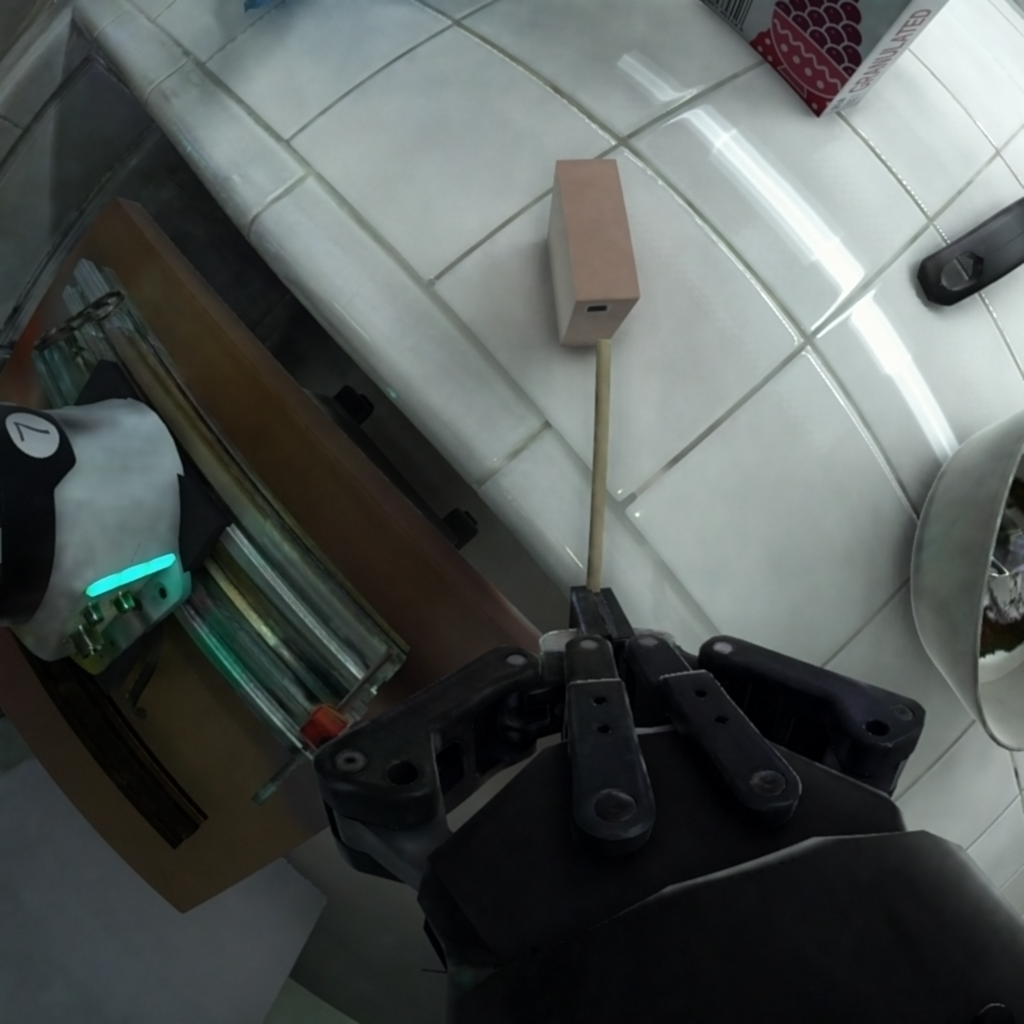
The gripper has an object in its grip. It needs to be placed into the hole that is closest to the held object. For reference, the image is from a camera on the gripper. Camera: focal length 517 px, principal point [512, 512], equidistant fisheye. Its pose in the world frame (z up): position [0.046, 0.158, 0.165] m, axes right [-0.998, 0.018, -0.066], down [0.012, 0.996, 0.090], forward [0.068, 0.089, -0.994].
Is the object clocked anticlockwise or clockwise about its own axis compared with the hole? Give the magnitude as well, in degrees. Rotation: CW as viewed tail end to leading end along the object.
Unclear from this view: probably between 8° clockwise and 25° anticlockwise. I'd look again from closer, or from another side.
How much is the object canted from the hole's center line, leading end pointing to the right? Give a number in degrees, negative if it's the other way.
8
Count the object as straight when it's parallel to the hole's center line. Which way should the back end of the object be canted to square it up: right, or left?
It should be canted right.
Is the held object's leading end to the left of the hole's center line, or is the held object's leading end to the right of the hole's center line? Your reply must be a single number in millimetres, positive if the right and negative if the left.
0.6
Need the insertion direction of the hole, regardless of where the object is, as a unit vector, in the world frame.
[0.08, -1.00, 0.00]
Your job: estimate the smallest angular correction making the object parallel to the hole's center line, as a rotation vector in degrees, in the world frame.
[15, 1, 6]
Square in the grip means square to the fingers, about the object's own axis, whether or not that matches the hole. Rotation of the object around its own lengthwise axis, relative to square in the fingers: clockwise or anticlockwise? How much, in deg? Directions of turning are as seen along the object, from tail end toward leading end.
Hard to tell from this view: probably between 20° clockwise and 13° anticlockwise. I'd look again from closer, or from another side.
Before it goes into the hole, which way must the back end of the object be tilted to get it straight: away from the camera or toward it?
The back end must be tilted 15° toward the camera.
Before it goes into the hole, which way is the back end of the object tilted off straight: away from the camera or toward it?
The back end is tilted 15° away from the camera.
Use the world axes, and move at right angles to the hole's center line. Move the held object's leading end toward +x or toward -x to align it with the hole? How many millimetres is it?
0.7 mm +x
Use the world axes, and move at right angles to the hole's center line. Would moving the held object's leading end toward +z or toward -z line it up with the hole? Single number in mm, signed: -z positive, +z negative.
-0.2
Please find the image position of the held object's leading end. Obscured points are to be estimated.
[603, 339]
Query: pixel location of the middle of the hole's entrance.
[597, 308]
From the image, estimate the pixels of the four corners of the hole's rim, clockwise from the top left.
[588, 306], [609, 305], [606, 311], [585, 312]
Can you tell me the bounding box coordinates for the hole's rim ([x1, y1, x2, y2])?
[585, 305, 609, 312]
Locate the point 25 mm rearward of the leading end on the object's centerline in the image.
[601, 427]
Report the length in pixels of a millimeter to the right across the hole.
3.6
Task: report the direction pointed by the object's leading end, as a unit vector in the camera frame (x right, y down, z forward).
[-0.01, -0.94, -0.35]
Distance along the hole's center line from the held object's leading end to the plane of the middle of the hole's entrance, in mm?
9.2 mm
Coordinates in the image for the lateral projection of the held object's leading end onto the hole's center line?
[601, 339]
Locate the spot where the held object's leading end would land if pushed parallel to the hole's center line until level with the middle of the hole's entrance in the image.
[599, 308]
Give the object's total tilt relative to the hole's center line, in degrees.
16
